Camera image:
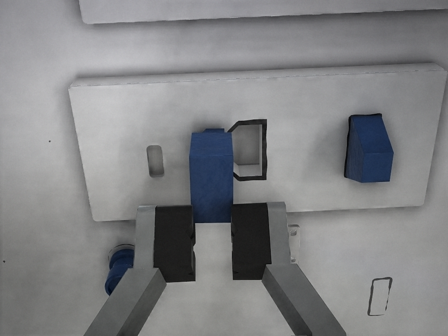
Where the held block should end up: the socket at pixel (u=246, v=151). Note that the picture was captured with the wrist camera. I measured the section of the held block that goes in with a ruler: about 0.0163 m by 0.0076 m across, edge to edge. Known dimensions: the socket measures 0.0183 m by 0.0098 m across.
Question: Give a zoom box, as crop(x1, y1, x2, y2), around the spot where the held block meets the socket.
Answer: crop(140, 30, 330, 220)
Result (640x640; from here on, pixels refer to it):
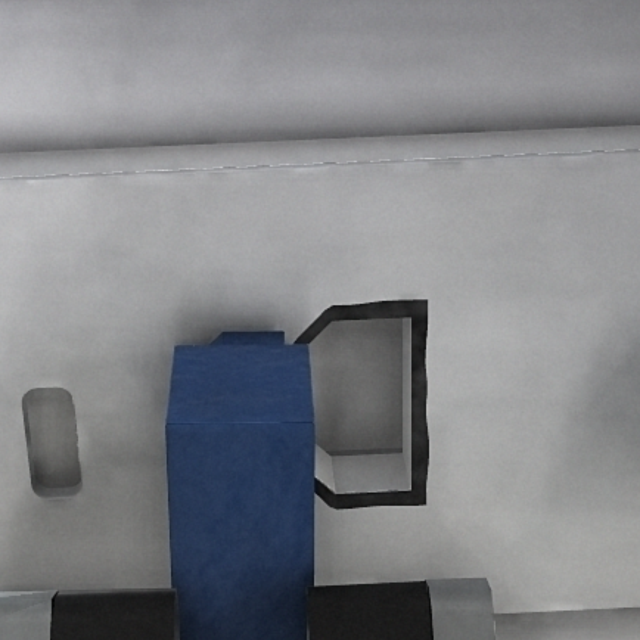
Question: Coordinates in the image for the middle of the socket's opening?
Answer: [360, 410]
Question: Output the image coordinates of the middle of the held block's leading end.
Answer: [243, 412]
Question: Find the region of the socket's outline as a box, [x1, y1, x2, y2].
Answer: [307, 318, 412, 495]
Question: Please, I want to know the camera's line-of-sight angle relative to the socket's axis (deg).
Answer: 26 degrees
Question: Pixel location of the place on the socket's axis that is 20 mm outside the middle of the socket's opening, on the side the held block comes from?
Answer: [378, 512]
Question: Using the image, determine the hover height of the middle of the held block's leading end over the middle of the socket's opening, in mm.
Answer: 1 mm
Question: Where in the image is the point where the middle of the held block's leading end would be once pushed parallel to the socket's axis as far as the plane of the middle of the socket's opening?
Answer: [243, 407]
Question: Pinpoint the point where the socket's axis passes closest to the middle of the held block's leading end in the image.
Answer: [361, 414]
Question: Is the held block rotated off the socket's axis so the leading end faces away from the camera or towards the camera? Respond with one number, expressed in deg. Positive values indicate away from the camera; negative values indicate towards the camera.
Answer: 1
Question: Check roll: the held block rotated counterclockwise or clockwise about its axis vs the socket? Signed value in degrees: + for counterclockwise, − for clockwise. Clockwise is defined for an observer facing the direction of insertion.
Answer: -2
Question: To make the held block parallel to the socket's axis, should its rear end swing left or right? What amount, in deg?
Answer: right, 1 degree
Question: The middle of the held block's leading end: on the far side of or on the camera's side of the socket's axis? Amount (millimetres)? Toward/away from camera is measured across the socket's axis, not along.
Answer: camera's side, 1 mm
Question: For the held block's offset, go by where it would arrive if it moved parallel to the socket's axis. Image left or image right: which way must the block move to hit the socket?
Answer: Image right
